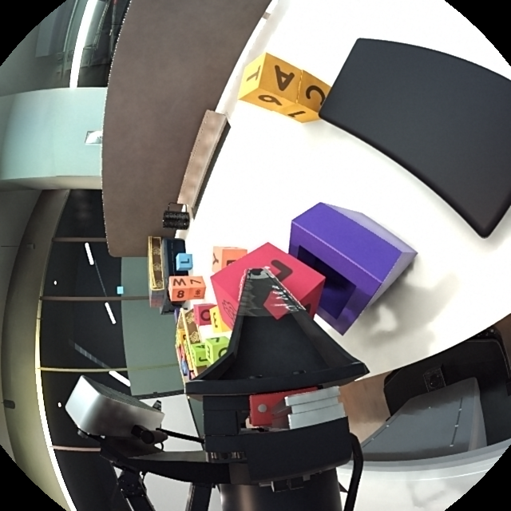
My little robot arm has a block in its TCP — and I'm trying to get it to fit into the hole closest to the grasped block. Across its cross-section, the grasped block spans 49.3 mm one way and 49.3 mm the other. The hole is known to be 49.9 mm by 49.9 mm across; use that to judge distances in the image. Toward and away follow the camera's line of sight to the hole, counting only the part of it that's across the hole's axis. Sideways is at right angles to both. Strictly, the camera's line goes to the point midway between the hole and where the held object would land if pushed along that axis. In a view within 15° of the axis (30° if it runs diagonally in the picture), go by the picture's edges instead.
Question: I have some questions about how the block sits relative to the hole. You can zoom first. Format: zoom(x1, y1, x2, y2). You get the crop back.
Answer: zoom(180, 150, 390, 360)
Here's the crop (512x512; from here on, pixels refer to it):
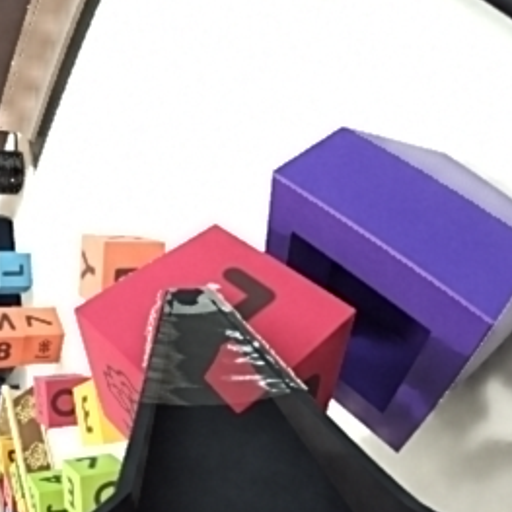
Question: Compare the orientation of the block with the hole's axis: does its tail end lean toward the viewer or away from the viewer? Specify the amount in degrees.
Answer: Toward, 5°
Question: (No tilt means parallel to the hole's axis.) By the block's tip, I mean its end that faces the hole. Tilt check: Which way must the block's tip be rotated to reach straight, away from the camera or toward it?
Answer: The tip must be rotated 5° toward the camera.
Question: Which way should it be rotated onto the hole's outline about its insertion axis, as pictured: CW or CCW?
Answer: CW
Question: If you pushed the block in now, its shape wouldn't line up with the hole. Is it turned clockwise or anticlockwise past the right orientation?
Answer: It's turned anticlockwise past it.
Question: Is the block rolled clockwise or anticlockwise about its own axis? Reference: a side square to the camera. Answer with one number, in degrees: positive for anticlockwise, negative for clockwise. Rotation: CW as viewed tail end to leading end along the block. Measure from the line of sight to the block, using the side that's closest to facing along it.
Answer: 28
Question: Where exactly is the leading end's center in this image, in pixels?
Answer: (274, 324)
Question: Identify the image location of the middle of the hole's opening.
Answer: (342, 329)
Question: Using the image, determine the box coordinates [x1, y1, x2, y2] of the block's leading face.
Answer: [215, 221, 357, 418]
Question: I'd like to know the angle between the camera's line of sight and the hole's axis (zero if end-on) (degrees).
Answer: 57°
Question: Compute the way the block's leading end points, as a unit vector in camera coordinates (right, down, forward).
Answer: [0.74, -0.46, 0.48]
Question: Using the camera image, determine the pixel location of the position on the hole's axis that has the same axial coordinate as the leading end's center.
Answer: (306, 363)
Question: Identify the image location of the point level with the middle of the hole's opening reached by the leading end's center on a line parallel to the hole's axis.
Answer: (311, 292)
